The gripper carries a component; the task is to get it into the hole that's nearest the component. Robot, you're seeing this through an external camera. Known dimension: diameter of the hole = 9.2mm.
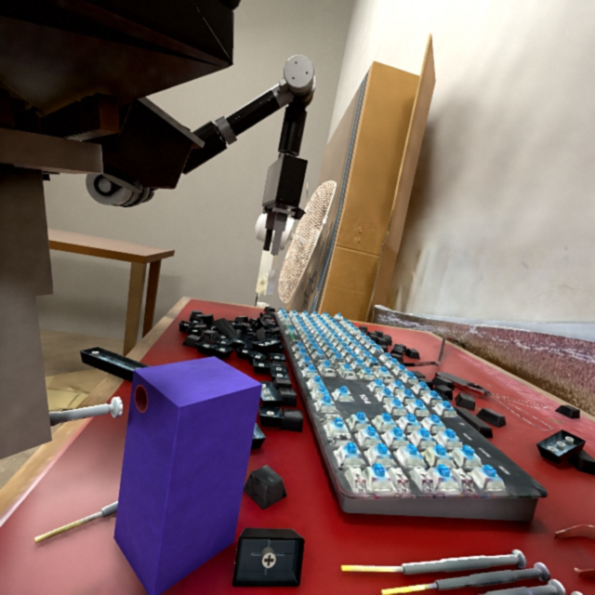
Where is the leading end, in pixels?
[119, 406]
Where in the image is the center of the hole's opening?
[141, 398]
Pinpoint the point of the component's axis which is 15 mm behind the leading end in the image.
[72, 415]
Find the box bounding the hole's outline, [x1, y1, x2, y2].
[135, 386, 146, 410]
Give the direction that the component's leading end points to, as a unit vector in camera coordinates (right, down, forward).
[0.66, 0.05, 0.75]
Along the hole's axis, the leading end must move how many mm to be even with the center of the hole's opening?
6.5 mm
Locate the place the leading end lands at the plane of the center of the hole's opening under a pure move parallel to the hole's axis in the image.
[137, 402]
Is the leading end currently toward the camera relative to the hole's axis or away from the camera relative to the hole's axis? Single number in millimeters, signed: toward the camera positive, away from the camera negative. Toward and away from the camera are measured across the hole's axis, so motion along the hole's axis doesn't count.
-3.3
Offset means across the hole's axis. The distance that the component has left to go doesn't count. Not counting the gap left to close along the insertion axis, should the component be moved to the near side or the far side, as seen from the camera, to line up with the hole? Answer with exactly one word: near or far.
near
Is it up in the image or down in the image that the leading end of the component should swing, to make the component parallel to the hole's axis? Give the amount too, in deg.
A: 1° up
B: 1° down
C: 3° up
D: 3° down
C
